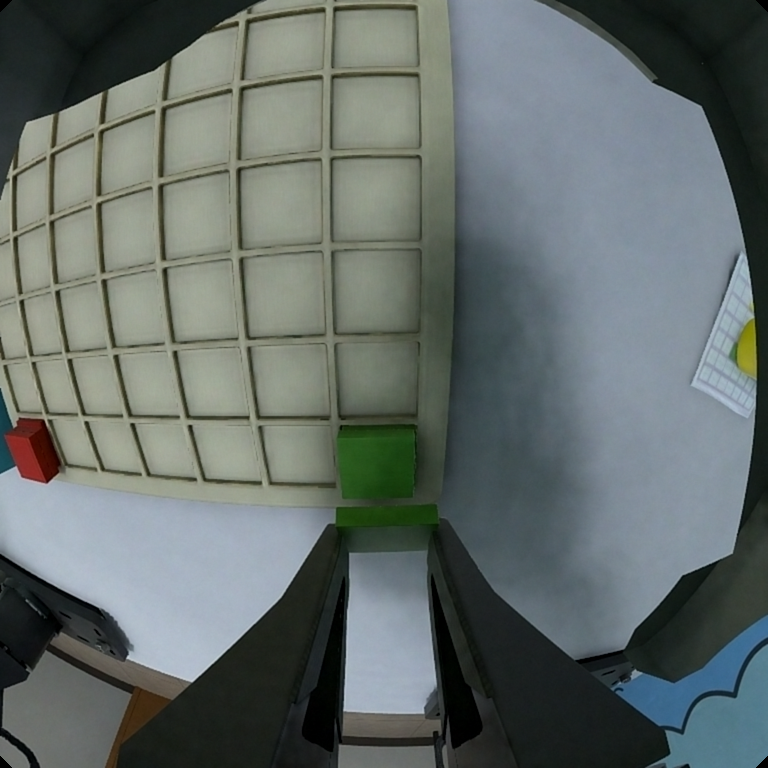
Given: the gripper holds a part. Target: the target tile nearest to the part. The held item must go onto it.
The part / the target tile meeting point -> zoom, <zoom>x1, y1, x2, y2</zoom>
<zoom>260, 370, 500, 610</zoom>
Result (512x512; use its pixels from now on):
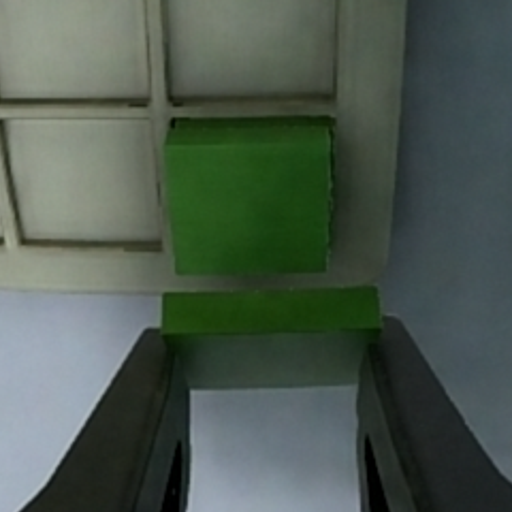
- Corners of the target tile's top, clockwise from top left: [161, 144], [331, 141], [328, 273], [174, 277]
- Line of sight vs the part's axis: 71 degrees
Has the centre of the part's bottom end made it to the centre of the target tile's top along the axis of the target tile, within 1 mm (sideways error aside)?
No
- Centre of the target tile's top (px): [248, 213]
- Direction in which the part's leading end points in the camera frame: [-0.03, -0.75, 0.66]
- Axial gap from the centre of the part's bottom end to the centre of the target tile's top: 26 mm
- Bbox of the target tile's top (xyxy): [161, 141, 331, 277]
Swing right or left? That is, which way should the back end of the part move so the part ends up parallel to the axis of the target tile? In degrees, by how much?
1 degree left
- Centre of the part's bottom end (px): [270, 325]
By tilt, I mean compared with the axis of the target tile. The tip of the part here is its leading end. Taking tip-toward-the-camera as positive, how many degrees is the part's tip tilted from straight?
28 degrees
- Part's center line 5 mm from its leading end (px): [271, 361]
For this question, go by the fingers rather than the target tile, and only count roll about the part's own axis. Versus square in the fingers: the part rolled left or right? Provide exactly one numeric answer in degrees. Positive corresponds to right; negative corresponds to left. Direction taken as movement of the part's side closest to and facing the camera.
0
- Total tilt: 28 degrees
